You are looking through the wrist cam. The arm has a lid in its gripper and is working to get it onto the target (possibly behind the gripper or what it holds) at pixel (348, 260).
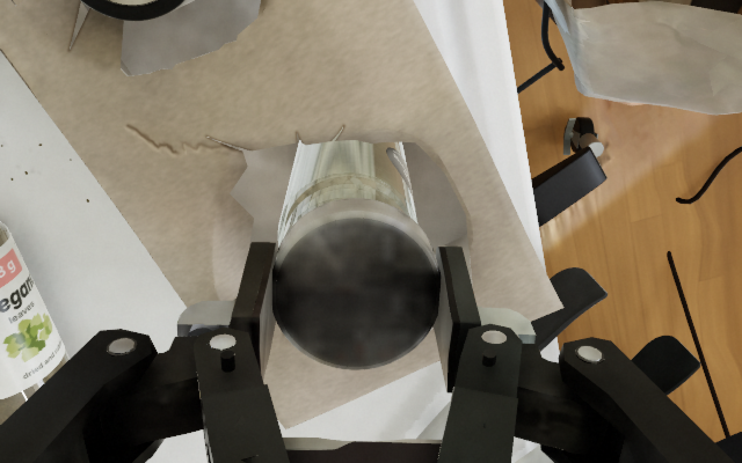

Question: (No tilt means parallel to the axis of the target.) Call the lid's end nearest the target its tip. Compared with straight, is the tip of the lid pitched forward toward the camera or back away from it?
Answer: The tip is pitched back away from the camera.
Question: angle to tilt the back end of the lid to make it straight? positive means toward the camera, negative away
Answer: -7.5°
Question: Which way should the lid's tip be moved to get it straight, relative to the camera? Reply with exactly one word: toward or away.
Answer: toward
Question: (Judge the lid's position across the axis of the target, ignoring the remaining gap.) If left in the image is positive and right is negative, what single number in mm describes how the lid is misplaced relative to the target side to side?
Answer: -2.2 mm
